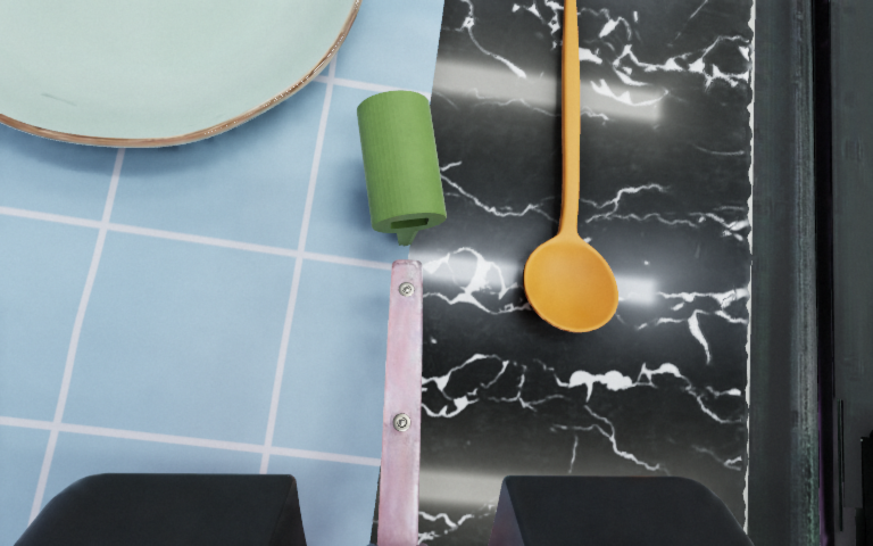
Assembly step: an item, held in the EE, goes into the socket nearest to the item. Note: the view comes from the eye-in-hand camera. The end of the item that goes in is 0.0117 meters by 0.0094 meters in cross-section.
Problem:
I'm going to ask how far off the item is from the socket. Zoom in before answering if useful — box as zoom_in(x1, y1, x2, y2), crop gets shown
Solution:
zoom_in(320, 160, 510, 350)
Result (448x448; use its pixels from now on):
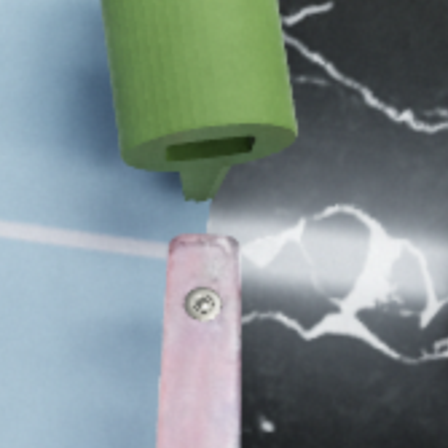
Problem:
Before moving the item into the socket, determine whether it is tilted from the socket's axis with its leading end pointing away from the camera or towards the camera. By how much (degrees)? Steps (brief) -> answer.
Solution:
If it were straight, the item would be seen about 80° from end-on
It's seen about 61° from end-on
Its rear end leans 80 - 61 = 19° towards the camera, so its leading end points away from the camera
Answer: 19° away
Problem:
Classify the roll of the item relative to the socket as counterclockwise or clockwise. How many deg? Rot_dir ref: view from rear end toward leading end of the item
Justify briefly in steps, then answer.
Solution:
Across its leading end, its midline runs from (170, 243) to (239, 245)
Matched to the socket, that would run from (170, 243) to (239, 246)
So it's rolled about 1° counterclockwise
Answer: 1° counterclockwise
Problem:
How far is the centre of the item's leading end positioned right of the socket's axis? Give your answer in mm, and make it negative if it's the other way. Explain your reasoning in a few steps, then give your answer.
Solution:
Leading end at (205, 244), socket at (210, 149)
Gap along the axis ≈ 15.1 mm
Pushed straight in, it lands at (191, 150)
Its miss has a component of 18.2 px left
Scale that way ≈ 6.38 px/mm
Offset = 18.2 / 6.38 = 2.9 mm
Answer: -2.9
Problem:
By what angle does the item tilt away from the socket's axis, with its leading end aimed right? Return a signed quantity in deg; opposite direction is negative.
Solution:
9
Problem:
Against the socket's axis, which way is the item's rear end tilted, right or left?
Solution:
left
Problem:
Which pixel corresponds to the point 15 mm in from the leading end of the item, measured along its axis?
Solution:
(202, 332)
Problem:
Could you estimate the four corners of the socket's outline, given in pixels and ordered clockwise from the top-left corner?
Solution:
(165, 144), (257, 134), (251, 152), (164, 163)
